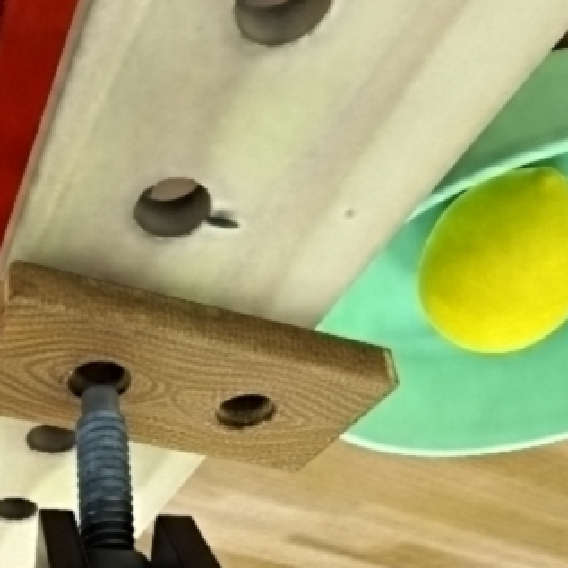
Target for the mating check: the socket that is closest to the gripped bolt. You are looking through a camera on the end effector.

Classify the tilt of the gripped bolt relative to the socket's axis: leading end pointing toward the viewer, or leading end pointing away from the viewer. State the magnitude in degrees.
0 degrees
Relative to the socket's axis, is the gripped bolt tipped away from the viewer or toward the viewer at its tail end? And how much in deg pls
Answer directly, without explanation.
0 degrees
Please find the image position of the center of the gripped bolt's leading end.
(99, 395)
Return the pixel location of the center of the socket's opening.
(98, 381)
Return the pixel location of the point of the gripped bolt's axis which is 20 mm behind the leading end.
(103, 472)
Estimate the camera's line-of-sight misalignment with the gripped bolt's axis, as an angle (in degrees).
54
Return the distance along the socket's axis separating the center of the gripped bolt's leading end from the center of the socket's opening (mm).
2.0
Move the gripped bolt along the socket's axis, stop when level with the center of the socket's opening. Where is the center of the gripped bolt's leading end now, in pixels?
(99, 387)
